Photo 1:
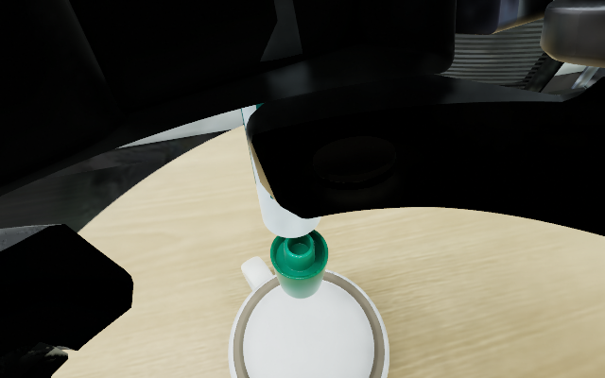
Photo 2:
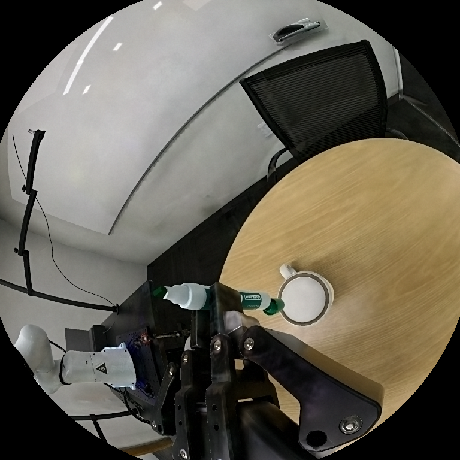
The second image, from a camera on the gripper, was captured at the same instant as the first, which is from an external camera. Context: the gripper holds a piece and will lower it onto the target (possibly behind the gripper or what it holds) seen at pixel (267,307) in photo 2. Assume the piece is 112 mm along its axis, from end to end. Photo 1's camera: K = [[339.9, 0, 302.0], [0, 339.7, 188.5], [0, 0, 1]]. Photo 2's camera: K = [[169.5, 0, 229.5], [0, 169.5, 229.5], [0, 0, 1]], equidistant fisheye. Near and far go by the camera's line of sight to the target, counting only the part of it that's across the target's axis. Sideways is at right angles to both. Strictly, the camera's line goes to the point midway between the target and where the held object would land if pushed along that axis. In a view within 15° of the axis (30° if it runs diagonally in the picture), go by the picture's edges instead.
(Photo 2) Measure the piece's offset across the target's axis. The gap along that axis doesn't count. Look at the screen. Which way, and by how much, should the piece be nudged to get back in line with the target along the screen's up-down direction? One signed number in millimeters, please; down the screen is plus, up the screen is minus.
+7.9 mm
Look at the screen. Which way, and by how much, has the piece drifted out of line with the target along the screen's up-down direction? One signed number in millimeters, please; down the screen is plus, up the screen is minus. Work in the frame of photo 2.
-7.9 mm
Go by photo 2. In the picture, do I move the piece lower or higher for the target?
Move it lower in the picture.
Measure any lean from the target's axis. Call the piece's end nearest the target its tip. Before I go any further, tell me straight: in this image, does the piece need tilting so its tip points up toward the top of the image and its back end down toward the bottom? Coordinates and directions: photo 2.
Yes
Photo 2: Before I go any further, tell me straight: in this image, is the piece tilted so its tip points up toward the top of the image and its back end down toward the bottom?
No
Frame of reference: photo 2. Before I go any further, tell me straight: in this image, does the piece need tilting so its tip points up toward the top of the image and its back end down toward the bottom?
Yes
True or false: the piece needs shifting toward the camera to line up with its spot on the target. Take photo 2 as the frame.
True
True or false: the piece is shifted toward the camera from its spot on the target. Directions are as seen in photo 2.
False
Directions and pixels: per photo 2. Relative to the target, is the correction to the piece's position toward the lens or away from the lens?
Toward the lens
